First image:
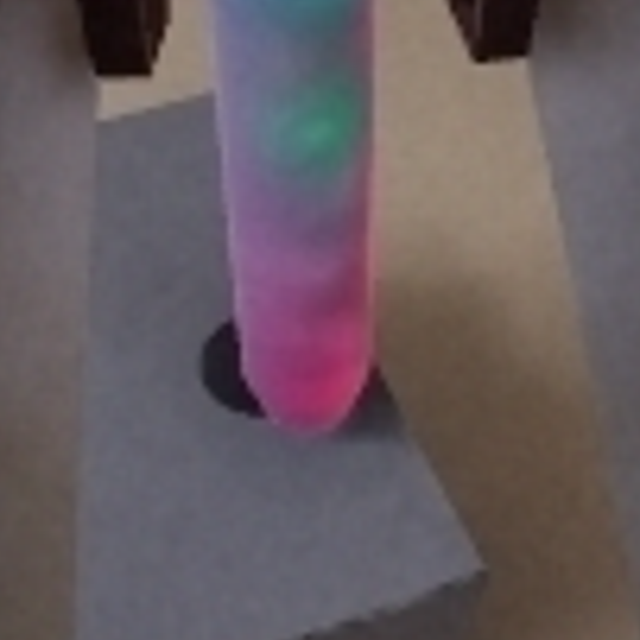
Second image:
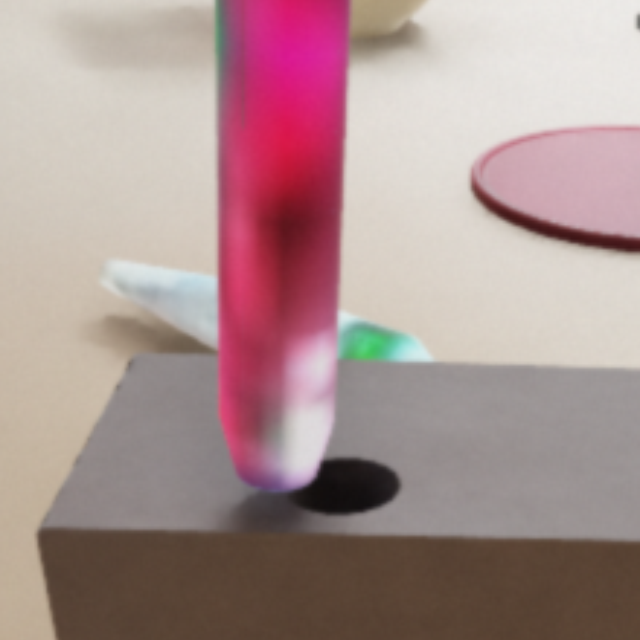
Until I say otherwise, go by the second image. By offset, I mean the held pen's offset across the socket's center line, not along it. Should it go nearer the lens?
No

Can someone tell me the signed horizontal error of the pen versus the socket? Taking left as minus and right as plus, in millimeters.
-6 mm

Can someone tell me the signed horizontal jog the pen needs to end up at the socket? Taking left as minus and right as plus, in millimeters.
+6 mm

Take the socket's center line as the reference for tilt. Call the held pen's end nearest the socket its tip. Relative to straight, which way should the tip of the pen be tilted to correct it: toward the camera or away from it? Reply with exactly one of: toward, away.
toward

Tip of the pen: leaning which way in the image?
Left

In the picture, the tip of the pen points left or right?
left
